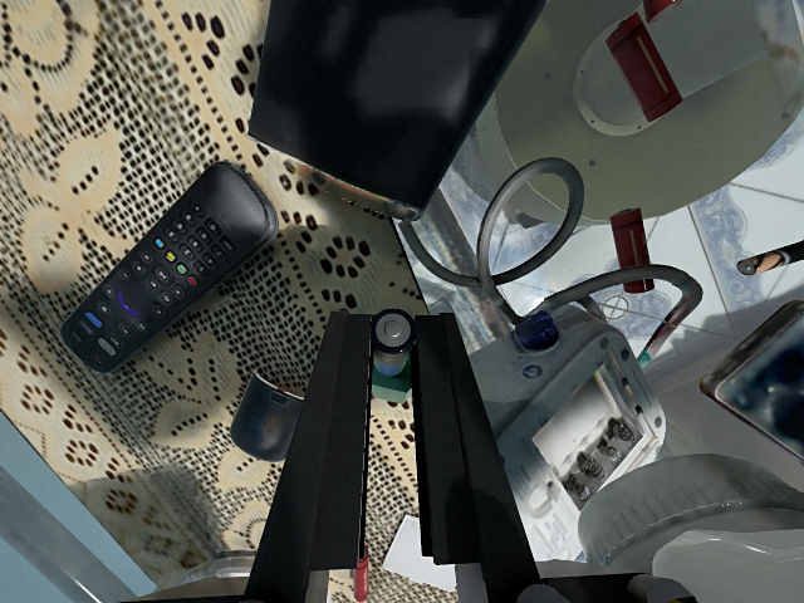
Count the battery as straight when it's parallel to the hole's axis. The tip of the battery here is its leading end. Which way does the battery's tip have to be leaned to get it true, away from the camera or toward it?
Toward
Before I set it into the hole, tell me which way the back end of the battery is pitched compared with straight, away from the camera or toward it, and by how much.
Toward the camera by 7°
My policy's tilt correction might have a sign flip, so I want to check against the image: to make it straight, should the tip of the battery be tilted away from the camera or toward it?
The tip should be tilted toward the camera.
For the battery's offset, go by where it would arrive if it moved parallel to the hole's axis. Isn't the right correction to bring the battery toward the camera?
No
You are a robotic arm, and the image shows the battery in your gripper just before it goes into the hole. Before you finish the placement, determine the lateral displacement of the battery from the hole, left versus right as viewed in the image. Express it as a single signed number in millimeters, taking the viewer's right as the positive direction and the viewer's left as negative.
-2.7 mm
